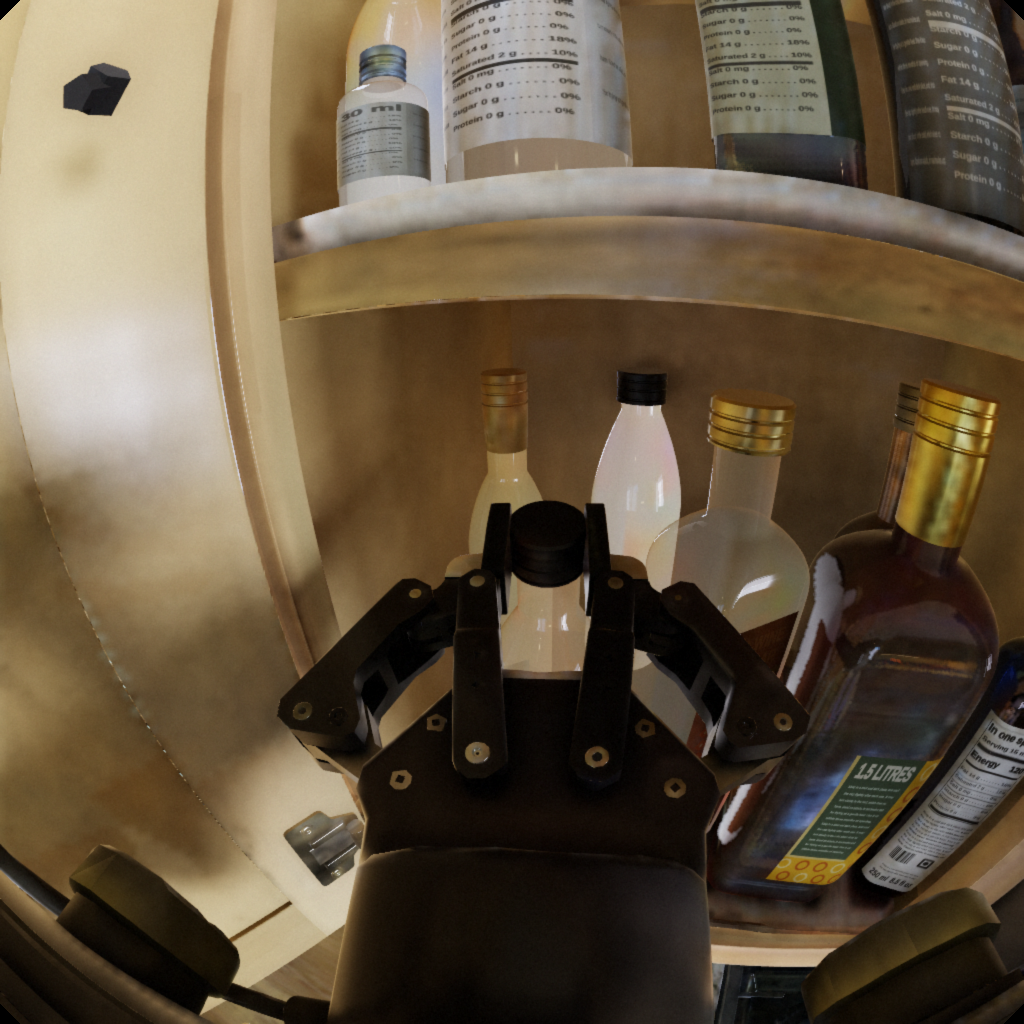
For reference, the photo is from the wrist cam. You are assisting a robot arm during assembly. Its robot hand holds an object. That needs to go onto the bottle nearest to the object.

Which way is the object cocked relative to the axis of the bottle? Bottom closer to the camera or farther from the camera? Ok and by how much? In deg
farther, 11°

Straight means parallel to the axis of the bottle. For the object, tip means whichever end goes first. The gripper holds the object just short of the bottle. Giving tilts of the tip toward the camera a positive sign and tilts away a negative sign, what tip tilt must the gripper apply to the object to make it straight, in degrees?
+11°
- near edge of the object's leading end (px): (547, 588)
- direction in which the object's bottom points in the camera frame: [0.05, 0.81, 0.59]
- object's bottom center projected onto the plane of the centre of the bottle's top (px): (547, 572)
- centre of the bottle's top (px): (548, 571)
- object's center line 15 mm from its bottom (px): (547, 530)
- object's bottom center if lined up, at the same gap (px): (548, 560)
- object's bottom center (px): (547, 561)
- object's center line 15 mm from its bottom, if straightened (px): (547, 526)
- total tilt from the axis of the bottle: 11°
